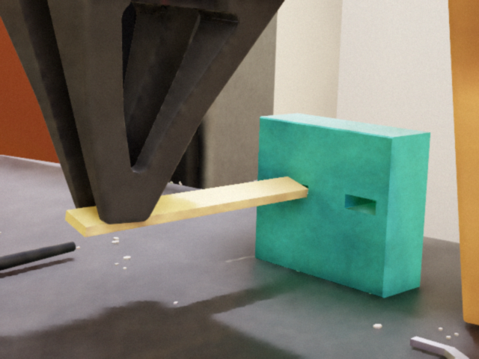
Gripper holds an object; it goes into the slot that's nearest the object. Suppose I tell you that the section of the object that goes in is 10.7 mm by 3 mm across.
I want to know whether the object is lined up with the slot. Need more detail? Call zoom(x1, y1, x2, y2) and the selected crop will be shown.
zoom(190, 100, 340, 250)
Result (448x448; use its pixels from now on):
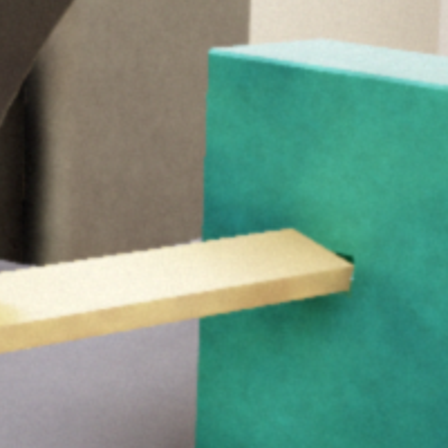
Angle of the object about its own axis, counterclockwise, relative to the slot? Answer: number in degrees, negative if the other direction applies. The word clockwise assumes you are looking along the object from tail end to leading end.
-14
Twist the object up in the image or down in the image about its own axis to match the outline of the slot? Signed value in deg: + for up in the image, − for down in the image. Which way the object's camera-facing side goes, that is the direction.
14
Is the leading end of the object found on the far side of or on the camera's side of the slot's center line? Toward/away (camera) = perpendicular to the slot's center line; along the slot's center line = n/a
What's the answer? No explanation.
Camera's side
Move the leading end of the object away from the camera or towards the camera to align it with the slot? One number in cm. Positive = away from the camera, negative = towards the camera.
0.24
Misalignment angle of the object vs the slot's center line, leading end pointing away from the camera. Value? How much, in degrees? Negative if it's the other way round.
-1
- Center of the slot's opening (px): [311, 267]
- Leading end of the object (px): [322, 258]
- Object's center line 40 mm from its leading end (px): [50, 302]
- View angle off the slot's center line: 44 deg
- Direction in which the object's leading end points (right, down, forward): [0.73, -0.11, 0.67]
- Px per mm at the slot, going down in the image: 8.9
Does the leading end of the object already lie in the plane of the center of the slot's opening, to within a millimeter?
Yes
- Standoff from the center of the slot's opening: 0.06 cm
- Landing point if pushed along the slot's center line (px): [325, 258]
